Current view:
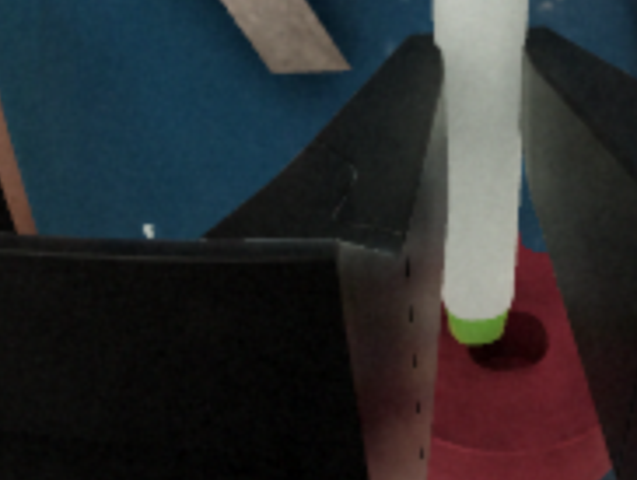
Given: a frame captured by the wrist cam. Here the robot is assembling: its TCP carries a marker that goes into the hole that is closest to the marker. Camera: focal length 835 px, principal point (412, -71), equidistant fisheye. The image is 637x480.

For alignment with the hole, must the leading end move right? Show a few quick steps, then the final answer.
Leading end at (476, 325), hole at (507, 339)
Gap along the axis ≈ 4.2 mm
Pushed straight in, it lands at (476, 341)
Its miss has a component of 30.3 px left
Scale that way ≈ 5.7 px/mm
Offset = 30.3 / 5.7 = 5.3 mm
So: Yes
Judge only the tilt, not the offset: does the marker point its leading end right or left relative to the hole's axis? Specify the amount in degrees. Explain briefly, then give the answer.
Leading end at (476, 325)
50 mm back along its center line: (479, 111)
If it were straight, that would be at (470, 83)
The difference has a component of 9.2 px right
At about 7.34 px/mm, that's 9.2 / 7.34 = 1.3 mm
Its rear end leans asin(1.3 / 50) = 1° that way, so its leading end points left
So: 1 degree left
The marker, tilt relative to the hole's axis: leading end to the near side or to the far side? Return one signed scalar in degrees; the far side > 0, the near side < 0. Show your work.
Leading end at (476, 325)
50 mm back along its center line: (479, 111)
If it were straight, that would be at (470, 83)
The difference has a component of 25.6 px to the near side
At about 3.89 px/mm, that's 25.6 / 3.89 = 6.6 mm
Its rear end leans asin(6.6 / 50) = 8° that way, so its leading end points to the far side
So: 8
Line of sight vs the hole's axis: 41 degrees
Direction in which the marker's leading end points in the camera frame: [0.04, 0.88, 0.47]
